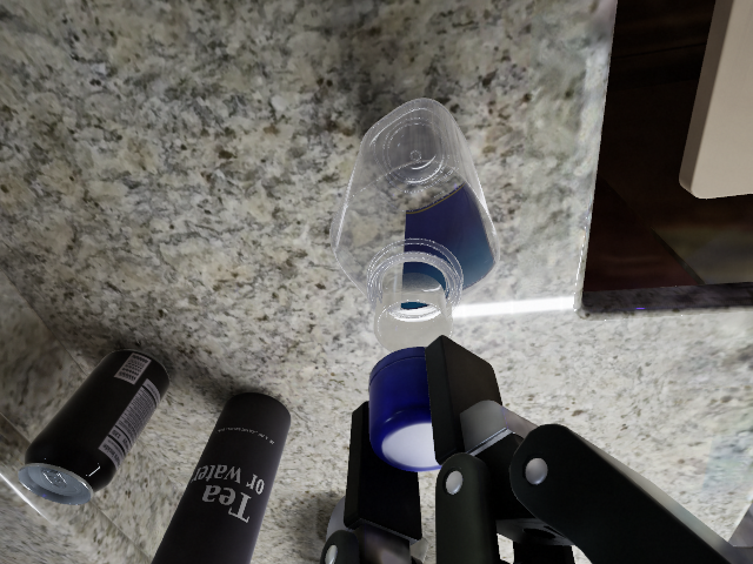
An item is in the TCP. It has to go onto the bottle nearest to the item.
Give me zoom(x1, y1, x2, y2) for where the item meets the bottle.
zoom(290, 220, 550, 480)
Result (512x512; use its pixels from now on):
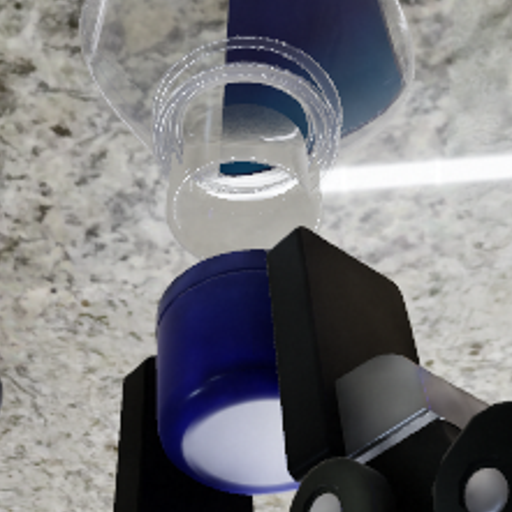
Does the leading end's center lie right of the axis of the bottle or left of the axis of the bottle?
Right
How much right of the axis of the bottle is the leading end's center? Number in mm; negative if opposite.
1
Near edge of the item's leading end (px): [251, 247]
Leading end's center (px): [251, 316]
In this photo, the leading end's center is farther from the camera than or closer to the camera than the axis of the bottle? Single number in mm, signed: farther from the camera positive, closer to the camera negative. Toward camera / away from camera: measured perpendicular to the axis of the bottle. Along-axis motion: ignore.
15
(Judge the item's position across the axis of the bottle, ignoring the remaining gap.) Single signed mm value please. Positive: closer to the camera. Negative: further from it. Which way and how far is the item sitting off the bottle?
-15
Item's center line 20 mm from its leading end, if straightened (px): [250, 423]
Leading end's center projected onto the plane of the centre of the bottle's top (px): [251, 279]
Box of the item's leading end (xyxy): [156, 247, 346, 376]
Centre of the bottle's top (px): [243, 214]
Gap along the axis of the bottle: 8 mm
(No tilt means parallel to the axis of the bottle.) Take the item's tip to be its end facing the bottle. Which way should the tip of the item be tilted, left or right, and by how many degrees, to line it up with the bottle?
Right, 5 degrees
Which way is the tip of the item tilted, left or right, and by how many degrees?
Left, 5 degrees
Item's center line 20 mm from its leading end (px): [263, 424]
